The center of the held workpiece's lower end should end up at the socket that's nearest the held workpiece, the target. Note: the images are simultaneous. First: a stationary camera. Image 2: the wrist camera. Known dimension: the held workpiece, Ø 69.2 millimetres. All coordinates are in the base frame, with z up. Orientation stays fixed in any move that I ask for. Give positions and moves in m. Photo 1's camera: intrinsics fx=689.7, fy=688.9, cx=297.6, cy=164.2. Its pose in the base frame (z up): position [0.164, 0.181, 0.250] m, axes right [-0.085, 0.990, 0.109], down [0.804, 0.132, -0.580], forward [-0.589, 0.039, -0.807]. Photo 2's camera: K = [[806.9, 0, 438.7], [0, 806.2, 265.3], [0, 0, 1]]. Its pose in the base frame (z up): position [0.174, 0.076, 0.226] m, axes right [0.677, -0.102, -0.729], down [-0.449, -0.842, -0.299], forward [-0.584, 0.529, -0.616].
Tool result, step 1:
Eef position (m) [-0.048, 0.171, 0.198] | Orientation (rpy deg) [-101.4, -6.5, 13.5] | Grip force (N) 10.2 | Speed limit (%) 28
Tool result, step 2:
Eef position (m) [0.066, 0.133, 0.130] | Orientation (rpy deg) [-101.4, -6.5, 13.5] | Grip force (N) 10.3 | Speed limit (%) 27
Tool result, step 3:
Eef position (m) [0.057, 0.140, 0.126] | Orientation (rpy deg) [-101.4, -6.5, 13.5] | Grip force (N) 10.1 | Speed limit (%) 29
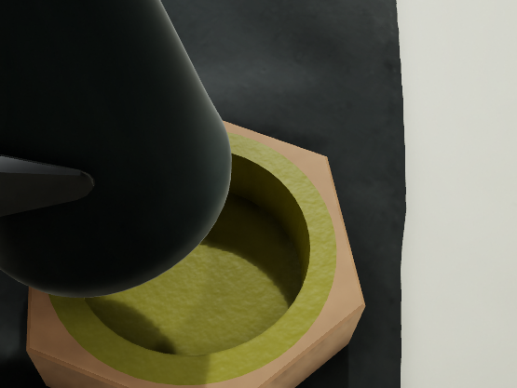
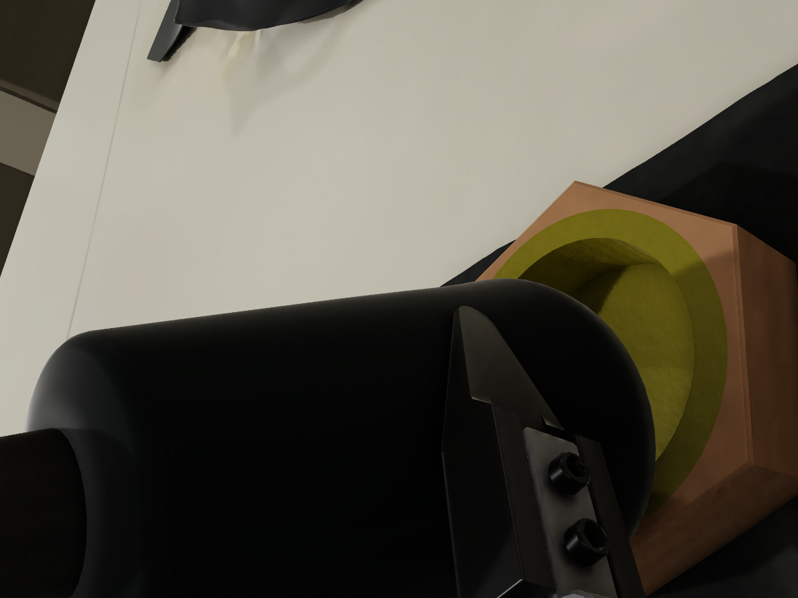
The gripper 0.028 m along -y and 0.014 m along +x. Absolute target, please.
[0.071, 0.112, 0.126]
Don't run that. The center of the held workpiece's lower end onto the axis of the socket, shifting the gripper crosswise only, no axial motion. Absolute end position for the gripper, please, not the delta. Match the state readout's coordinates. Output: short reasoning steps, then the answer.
Now at [0.057, 0.140, 0.126]
Move by [0.000, 0.021, 0.000]
x: 0.057 + 0.000 = 0.057
y: 0.140 + 0.021 = 0.161
z: 0.126 + 0.000 = 0.126
Answer: [0.057, 0.161, 0.126]
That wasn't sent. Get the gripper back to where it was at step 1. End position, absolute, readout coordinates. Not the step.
[-0.048, 0.171, 0.198]
